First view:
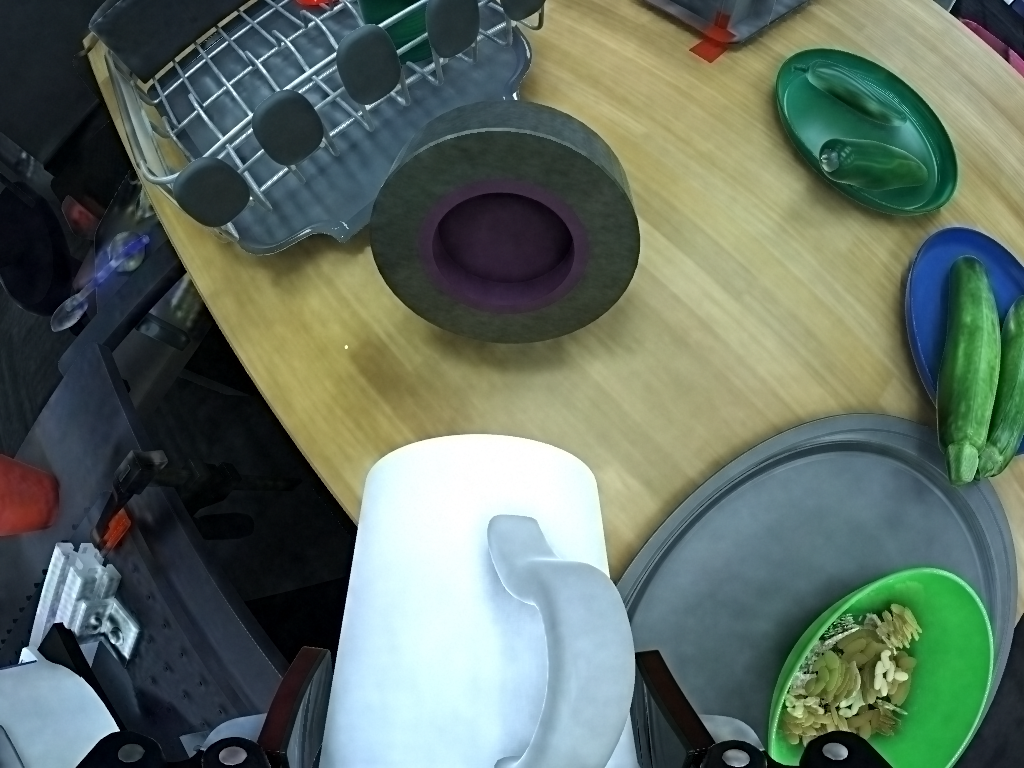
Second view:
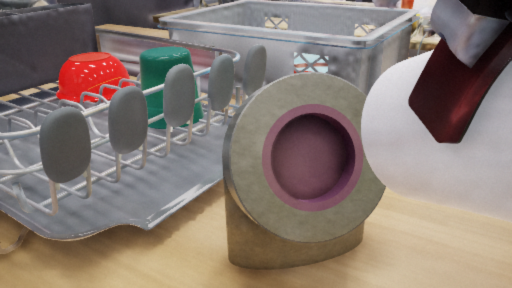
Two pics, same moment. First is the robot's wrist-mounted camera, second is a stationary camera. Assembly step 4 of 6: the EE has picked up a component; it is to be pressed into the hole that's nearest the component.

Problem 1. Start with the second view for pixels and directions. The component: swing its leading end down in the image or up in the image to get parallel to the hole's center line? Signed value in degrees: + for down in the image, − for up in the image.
-1

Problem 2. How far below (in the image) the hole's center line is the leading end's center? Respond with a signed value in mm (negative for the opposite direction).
-17.3

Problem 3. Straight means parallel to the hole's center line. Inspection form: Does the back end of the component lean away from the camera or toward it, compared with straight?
The back end leans 5° away from the camera.

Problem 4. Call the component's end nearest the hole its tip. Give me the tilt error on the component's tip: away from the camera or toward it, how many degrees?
Toward the camera, 5°

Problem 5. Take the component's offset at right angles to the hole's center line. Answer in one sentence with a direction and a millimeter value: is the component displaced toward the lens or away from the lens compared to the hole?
It is displaced 2.6 mm away from the lens.

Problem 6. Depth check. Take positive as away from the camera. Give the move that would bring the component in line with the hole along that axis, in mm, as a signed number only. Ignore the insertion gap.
-2.6
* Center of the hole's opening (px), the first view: [502, 253]
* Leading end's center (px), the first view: [480, 495]
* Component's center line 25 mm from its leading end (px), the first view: [480, 581]
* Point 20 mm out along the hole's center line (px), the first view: [499, 281]
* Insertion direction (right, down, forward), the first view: [0.06, -0.79, 0.61]
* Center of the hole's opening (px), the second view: [314, 157]
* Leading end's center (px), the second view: [422, 129]
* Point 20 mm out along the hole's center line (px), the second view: [324, 158]
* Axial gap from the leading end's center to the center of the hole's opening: 127.3 mm
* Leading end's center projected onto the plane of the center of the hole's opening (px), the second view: [318, 134]
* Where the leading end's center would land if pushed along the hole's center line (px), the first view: [510, 223]

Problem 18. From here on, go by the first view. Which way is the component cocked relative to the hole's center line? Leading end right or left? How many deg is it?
5 degrees left
